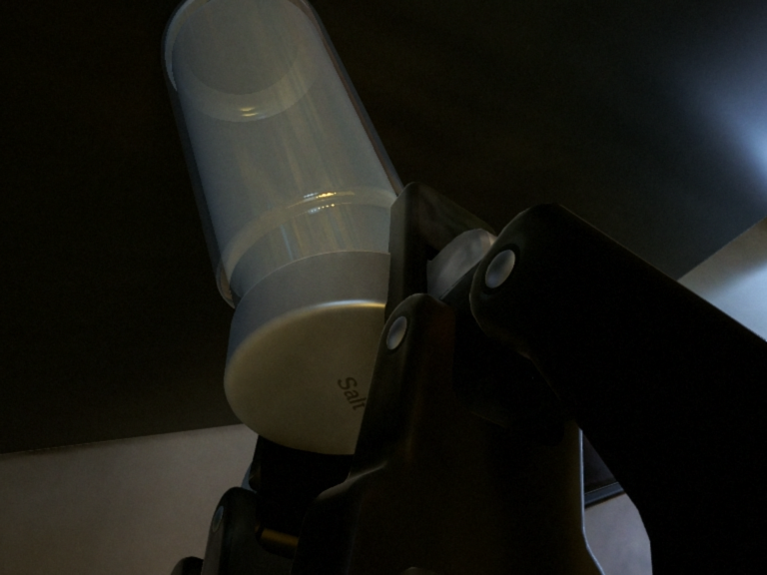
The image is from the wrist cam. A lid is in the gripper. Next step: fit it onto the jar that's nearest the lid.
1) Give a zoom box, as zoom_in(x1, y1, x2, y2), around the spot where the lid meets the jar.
zoom_in(90, 80, 500, 490)
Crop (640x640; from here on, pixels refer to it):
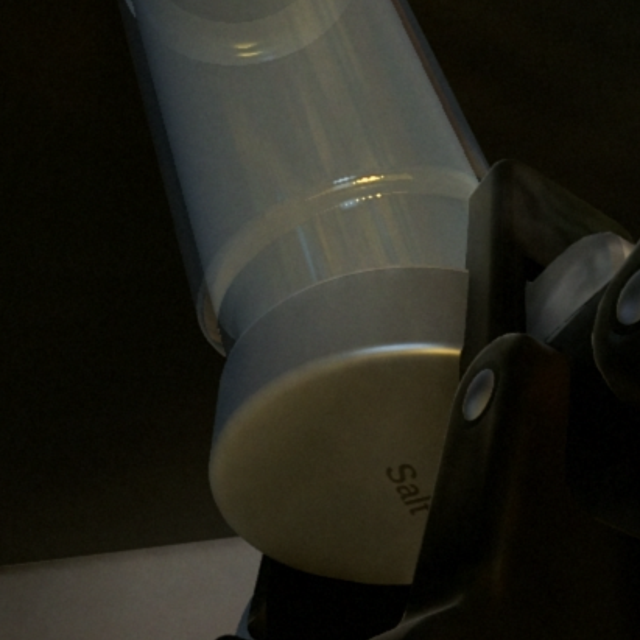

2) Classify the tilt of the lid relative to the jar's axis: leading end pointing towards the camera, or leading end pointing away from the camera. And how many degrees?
16.7° away

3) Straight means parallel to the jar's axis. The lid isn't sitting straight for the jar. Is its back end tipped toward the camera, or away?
Toward

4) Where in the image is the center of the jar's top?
[368, 295]

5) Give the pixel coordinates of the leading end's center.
[405, 399]

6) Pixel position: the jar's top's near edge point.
[332, 200]

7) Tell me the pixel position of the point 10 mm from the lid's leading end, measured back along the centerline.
[409, 465]

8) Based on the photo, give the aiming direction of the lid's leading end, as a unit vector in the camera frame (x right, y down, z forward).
[-0.09, -0.70, 0.71]

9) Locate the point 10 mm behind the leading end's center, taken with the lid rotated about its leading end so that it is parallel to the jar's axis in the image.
[432, 471]

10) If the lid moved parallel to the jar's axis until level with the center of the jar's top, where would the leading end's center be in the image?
[366, 294]
